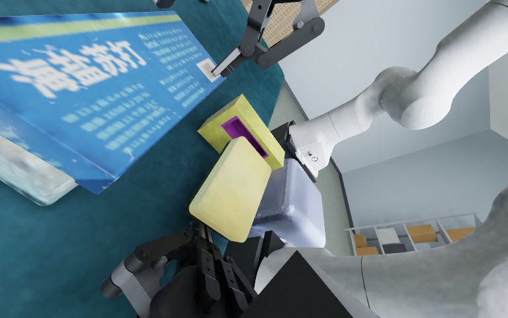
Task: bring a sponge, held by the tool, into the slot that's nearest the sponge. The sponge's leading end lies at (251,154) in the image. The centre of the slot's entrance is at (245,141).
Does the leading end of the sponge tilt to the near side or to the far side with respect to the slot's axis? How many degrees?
11° to the near side

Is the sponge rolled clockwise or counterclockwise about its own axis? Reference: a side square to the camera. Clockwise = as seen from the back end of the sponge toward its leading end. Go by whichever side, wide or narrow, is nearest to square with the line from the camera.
clockwise

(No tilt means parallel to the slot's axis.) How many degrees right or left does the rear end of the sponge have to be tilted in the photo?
6° right.

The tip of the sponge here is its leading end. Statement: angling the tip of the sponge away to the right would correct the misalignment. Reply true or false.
false

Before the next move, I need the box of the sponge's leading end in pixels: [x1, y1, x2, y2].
[231, 135, 271, 170]

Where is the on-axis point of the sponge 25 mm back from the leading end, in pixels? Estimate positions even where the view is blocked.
(245,167)

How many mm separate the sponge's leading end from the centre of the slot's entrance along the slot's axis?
Unclear from this far: about 8 to 37 mm. A closer look would help.

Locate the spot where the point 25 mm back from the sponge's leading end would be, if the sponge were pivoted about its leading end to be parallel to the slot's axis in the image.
(248,166)

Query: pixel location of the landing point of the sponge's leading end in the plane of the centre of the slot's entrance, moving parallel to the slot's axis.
(255,142)
